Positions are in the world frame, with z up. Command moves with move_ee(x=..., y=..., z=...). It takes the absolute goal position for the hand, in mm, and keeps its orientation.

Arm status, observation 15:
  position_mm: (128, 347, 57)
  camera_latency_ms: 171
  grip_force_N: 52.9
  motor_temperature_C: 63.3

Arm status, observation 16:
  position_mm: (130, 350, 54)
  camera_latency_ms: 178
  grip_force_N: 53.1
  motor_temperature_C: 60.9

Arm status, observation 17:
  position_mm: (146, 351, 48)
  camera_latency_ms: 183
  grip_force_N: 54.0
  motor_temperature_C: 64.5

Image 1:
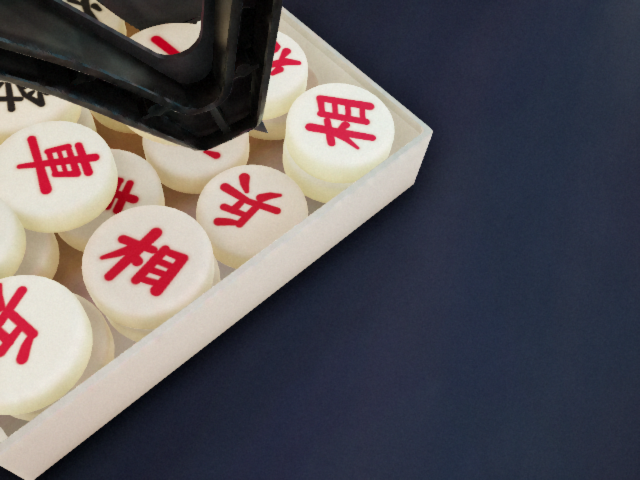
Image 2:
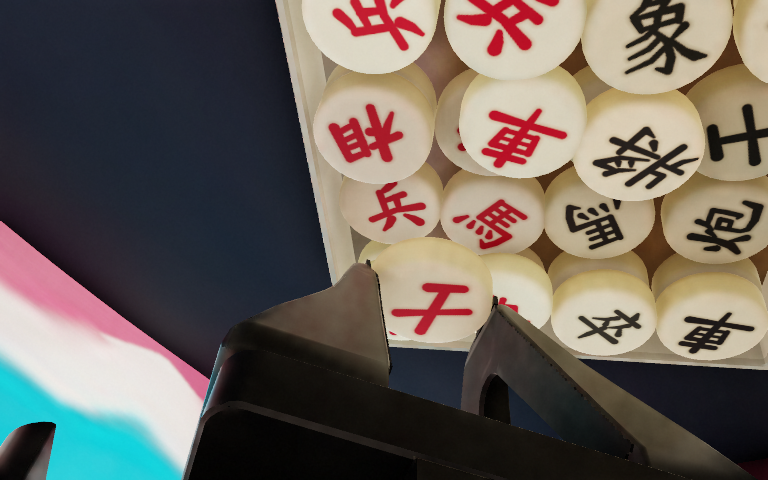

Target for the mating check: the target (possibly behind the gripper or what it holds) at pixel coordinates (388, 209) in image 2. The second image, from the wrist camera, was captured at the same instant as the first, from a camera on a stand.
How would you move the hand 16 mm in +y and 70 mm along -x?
move_ee(x=76, y=367, z=48)

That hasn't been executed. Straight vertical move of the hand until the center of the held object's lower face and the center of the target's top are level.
move_ee(x=146, y=351, z=20)
